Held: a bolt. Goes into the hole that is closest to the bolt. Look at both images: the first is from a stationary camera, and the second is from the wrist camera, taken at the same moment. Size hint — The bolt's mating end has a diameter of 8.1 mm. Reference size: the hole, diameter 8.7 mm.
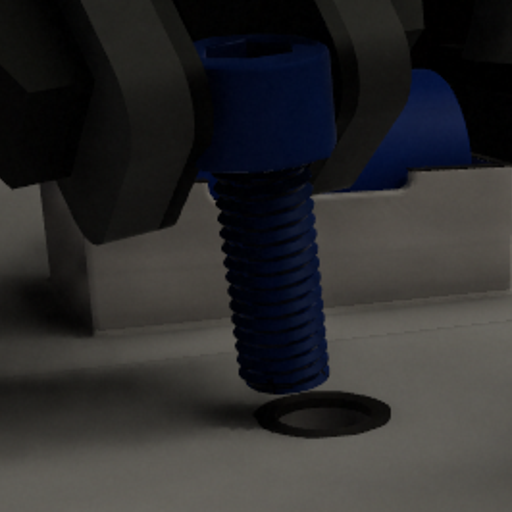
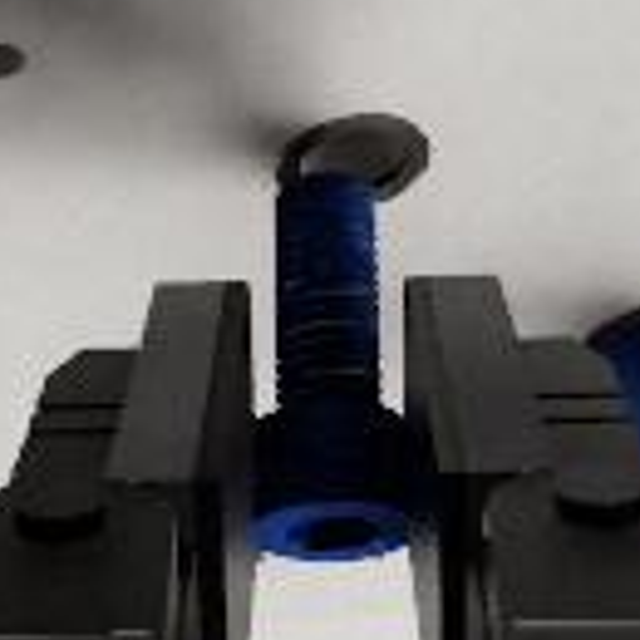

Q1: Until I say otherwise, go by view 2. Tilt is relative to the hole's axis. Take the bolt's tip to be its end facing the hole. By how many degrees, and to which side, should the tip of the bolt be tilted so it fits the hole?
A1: 8° to the left
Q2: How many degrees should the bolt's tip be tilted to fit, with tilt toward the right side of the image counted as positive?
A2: -8°
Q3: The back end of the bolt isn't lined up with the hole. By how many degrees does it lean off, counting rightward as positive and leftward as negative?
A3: -8°
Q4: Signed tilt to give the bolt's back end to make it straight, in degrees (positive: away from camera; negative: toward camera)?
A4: -5°
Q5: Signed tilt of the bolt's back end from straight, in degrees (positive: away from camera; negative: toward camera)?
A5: +5°
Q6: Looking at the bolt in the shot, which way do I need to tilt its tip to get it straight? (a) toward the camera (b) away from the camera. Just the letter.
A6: b
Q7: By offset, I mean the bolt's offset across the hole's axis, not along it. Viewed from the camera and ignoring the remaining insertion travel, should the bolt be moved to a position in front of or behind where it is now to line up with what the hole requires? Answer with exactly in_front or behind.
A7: behind
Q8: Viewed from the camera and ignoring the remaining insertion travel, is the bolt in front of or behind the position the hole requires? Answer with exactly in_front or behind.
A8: in_front
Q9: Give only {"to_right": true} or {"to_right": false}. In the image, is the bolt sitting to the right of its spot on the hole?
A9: {"to_right": false}
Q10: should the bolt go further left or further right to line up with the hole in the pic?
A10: further right
